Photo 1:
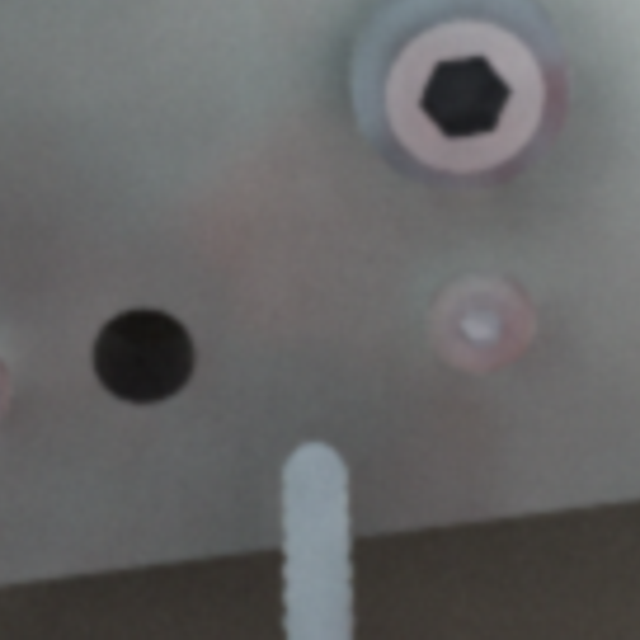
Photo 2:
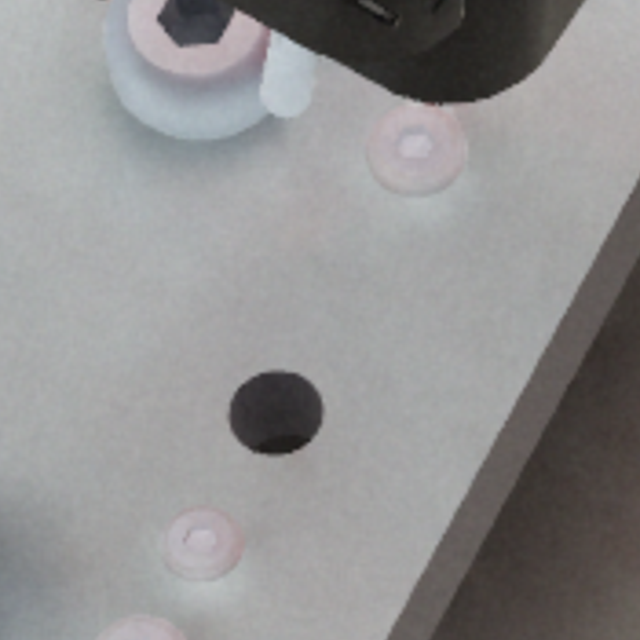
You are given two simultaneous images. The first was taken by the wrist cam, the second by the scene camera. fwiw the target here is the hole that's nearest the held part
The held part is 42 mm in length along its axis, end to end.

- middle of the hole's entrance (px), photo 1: (143, 356)
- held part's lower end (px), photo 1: (314, 464)
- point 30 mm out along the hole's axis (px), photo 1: (115, 601)
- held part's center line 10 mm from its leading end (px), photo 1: (318, 593)
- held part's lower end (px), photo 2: (285, 97)
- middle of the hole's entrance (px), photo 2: (275, 413)
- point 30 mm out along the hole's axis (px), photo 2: (234, 187)
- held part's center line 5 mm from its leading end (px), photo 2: (291, 66)
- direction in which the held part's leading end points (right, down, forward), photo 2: [-0.02, 0.33, 0.94]
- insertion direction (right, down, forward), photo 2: [0.14, 0.43, 0.89]
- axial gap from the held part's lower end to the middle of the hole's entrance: 23 mm
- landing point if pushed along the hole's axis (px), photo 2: (314, 271)
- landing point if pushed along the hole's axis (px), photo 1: (307, 296)
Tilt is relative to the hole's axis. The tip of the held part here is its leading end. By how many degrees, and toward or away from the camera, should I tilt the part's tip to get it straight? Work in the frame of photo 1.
11 degrees, away from the camera.
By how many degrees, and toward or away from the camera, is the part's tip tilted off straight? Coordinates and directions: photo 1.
11 degrees, toward the camera.
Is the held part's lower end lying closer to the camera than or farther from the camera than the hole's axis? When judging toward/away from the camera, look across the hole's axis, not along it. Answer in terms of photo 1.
closer
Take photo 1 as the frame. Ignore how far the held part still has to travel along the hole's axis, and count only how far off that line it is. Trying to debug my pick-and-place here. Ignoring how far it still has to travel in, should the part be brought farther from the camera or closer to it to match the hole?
Farther
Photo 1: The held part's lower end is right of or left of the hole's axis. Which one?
right
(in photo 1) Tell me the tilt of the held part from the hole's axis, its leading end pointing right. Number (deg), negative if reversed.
0
